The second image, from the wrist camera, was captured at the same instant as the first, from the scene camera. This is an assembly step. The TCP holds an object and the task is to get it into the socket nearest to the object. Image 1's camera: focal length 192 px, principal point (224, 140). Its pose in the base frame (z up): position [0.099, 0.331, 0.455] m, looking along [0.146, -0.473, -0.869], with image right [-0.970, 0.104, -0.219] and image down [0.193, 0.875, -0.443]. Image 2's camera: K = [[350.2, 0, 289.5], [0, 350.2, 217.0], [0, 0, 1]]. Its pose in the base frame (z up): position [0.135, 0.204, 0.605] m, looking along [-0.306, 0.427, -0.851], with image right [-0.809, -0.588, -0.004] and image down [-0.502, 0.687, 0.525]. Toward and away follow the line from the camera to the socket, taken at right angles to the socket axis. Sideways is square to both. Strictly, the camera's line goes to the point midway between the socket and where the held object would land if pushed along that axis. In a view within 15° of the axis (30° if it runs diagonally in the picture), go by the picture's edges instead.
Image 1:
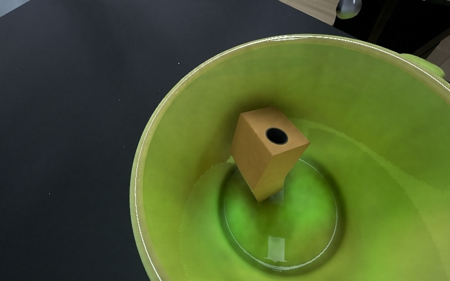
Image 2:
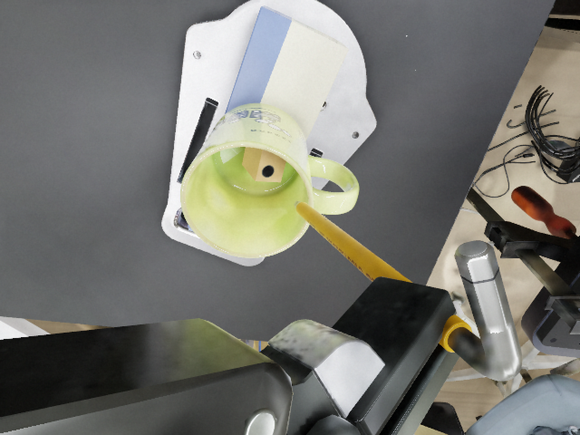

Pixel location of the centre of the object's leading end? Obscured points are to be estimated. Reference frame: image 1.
(346, 17)
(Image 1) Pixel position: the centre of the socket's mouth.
(276, 135)
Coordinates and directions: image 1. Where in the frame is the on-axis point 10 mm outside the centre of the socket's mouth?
(286, 117)
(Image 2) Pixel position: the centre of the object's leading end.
(297, 204)
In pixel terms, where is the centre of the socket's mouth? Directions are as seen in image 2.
(268, 171)
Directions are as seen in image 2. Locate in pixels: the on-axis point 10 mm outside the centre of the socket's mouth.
(273, 177)
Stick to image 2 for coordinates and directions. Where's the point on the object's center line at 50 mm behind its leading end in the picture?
(324, 226)
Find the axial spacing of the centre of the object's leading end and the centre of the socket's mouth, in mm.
43.7 mm
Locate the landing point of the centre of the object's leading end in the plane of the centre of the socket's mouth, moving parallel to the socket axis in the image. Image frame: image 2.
(269, 172)
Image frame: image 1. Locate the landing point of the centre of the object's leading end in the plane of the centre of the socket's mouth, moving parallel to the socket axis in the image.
(280, 136)
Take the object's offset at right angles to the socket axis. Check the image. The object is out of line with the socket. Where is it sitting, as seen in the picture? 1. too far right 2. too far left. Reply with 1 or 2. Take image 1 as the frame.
1
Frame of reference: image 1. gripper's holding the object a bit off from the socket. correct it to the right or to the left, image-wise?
to the left
